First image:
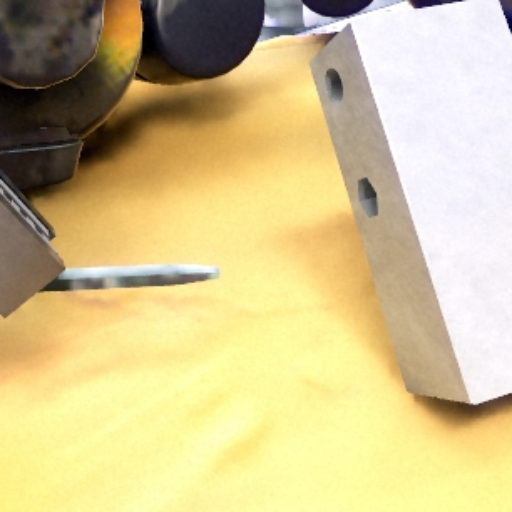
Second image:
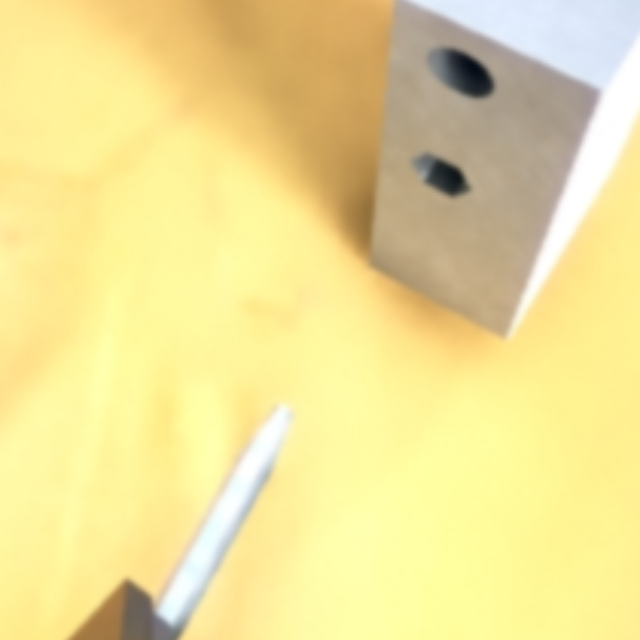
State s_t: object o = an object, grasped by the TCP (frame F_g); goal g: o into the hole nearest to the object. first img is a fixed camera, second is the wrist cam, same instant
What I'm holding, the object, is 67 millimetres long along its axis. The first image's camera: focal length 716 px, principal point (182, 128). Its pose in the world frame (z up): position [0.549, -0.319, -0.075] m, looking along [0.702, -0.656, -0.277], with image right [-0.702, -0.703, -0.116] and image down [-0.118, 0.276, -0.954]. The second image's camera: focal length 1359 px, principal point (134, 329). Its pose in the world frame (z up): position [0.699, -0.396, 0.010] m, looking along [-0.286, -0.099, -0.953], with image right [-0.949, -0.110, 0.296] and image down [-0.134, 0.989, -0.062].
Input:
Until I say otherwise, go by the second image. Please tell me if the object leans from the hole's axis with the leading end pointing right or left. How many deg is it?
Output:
3° left
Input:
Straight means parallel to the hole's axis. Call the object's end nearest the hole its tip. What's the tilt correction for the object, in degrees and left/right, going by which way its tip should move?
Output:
3° right
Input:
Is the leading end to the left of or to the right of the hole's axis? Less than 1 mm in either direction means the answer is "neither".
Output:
neither
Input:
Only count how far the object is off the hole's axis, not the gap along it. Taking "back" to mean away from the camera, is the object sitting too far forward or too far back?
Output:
too far back
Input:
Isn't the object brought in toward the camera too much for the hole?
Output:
No
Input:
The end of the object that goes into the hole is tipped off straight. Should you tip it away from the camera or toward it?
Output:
toward
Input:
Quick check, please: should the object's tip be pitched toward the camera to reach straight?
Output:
Yes
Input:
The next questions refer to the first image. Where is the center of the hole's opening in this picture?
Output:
(367, 197)
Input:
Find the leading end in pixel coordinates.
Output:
(218, 272)
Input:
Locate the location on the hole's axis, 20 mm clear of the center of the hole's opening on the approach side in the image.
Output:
(273, 219)
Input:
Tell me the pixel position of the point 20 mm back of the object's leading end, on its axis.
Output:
(112, 278)
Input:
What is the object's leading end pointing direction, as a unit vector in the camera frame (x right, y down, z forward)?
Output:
[0.96, 0.01, 0.28]
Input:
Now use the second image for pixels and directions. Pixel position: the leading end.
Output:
(284, 410)
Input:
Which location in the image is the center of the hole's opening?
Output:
(440, 175)
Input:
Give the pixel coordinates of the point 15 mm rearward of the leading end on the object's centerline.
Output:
(225, 514)
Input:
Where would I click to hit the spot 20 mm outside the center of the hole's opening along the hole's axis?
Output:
(354, 310)
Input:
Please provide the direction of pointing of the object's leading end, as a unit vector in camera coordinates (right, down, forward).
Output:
[0.49, -0.77, 0.41]
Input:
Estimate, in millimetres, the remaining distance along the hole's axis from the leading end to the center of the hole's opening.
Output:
33 mm
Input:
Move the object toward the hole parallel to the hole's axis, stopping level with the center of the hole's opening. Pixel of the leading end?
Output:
(422, 194)
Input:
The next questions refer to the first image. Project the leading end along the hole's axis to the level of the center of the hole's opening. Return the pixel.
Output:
(374, 234)
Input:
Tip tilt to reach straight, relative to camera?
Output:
5° toward the camera.
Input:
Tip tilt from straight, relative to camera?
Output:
5° away from the camera.
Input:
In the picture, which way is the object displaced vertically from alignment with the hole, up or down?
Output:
Down
